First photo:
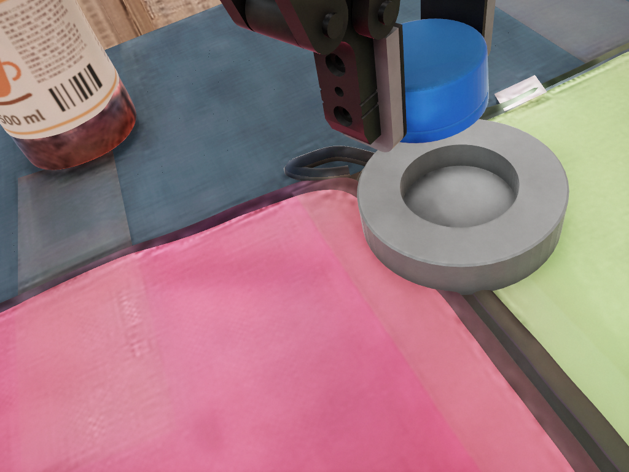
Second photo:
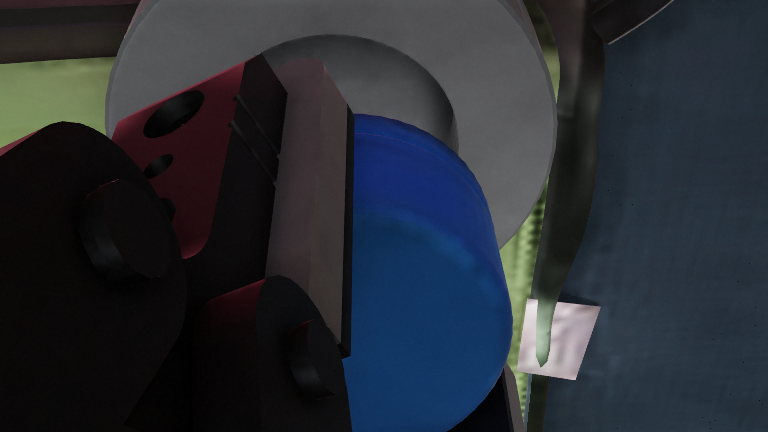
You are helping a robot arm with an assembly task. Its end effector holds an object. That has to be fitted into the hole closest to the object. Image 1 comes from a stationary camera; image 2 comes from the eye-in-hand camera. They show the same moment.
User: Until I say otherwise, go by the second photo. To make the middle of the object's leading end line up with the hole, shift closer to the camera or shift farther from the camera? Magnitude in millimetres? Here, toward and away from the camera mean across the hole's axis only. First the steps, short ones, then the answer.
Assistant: The second photo: leading end at [333, 246], hole at [333, 150]
The first photo: leading end at [422, 105], hole at [458, 183]
Let g be the gap along the axis, d the offset away from the second photo's camera, and s the offset to the right in the second photo
s ≈ 0.5 mm
In the second photo it looks 12.1 mm out along the axis: 0.55 g + 0.84 d = 12.1
In the first photo it looks -11.4 mm across the axis (right is positive): 0.88 d - 0.48 s = -11.4
Solving: g = 41.4 mm, d = -12.7 mm
=> farther, 12.7 mm

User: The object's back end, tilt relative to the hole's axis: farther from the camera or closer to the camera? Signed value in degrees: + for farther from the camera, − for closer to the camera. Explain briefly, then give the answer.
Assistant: Leading end at [333, 246]
10 mm back along its center line: [336, 299]
If it were straight, that would be at [331, 300]
The difference has a component of 0.8 px closer to the camera
At about 6.28 px/mm, that's 0.8 / 6.28 = 0.1 mm
Its back end leans asin(0.1 / 10) = 1° that way, so its leading end points farther from the camera
=> -1

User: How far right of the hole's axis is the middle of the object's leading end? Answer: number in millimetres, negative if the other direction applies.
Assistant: +0.5

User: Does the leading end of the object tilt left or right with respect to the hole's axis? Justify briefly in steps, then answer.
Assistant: Leading end at [333, 246]
10 mm back along its center line: [336, 299]
If it were straight, that would be at [331, 300]
The difference has a component of 4.6 px right
At about 8.52 px/mm, that's 4.6 / 8.52 = 0.5 mm
Its back end leans asin(0.5 / 10) = 3° that way, so its leading end points left
=> left
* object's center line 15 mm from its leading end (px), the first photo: [418, 63]
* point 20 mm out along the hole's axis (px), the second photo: [330, 222]
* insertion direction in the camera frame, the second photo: [-0.02, -0.61, 0.79]
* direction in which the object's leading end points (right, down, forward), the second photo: [-0.08, -0.60, 0.80]
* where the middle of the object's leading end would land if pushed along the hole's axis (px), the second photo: [338, 84]
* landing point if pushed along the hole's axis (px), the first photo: [426, 194]
